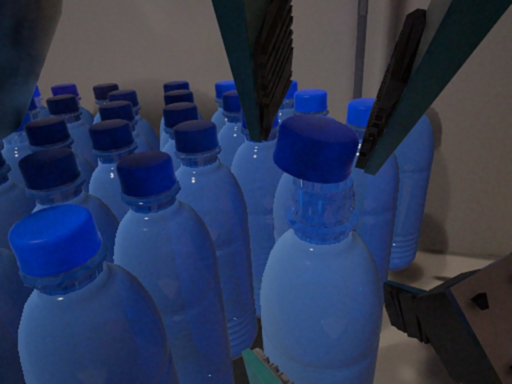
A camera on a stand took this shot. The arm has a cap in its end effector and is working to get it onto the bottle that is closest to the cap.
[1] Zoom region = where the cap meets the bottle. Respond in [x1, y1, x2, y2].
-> [220, 100, 390, 270]
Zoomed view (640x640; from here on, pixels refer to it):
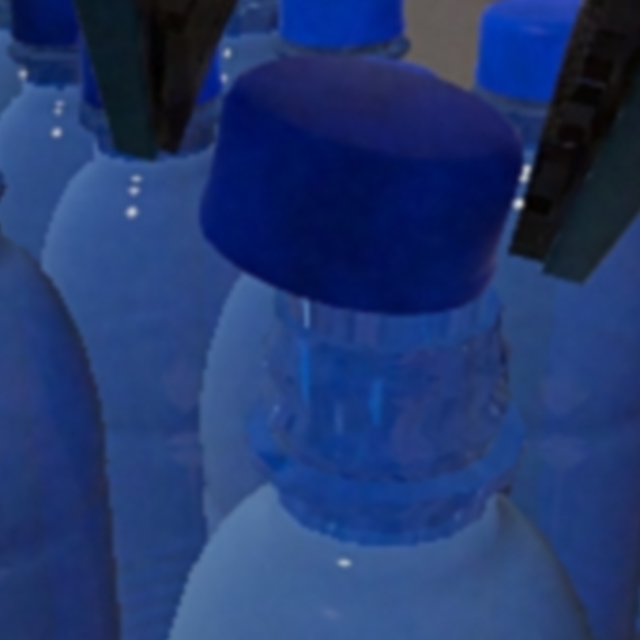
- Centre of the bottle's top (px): (385, 300)
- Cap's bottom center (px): (344, 238)
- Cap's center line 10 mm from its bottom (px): (368, 144)
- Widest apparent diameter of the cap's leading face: 301 px
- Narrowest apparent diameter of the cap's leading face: 127 px
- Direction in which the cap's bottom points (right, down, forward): [-0.15, 0.84, 0.52]
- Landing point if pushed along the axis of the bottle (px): (343, 340)
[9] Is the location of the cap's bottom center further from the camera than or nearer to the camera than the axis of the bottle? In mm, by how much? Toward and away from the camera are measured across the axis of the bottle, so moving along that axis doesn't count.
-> Nearer, 9.5 mm
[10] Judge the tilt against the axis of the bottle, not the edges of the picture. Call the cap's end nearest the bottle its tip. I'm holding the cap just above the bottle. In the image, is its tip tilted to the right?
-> No
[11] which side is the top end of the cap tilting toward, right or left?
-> right
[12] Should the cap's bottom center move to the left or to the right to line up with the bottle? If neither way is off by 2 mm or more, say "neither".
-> Right
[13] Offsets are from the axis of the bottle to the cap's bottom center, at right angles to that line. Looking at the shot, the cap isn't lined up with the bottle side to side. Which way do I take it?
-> Right
